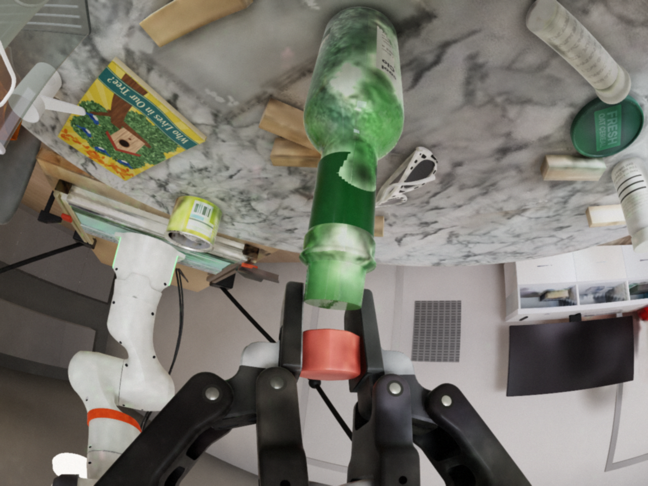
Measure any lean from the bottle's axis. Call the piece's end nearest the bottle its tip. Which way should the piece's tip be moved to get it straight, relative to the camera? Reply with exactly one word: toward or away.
toward
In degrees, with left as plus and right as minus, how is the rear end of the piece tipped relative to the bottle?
-5°
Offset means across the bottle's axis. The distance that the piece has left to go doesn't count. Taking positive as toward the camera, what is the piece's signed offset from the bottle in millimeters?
-8.8 mm
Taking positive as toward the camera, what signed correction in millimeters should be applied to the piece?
+8.8 mm
